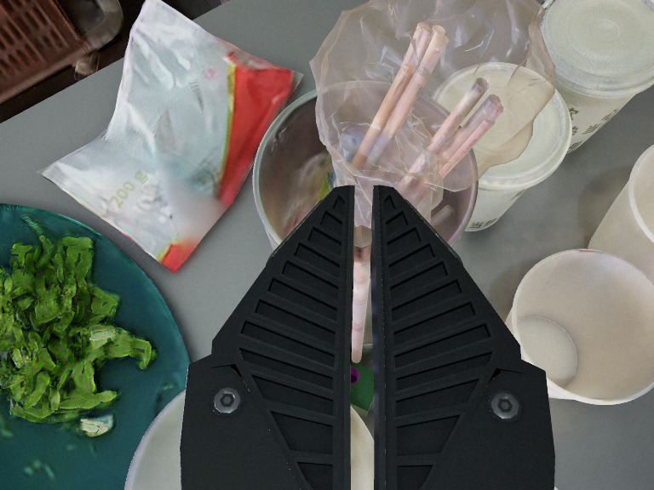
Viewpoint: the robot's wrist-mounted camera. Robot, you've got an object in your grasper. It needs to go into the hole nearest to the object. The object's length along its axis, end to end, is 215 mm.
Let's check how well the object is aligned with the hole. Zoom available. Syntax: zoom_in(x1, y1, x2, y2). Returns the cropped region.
zoom_in(310, 310, 410, 410)
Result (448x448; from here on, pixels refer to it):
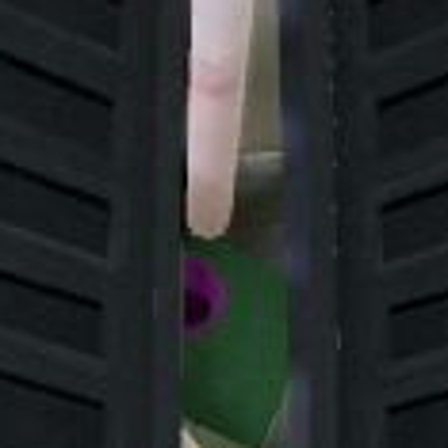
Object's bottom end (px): (208, 217)
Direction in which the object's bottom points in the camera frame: [0.04, 0.31, 0.95]
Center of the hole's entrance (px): (182, 293)

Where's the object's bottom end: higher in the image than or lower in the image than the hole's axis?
Higher
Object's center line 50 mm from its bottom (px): (210, 159)
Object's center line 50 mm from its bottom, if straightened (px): (208, 140)
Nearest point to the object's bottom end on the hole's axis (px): (181, 286)

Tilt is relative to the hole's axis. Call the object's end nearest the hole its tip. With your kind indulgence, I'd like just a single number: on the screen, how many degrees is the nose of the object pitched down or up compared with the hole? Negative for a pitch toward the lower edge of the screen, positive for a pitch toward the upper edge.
+2°
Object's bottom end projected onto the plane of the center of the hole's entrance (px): (208, 225)
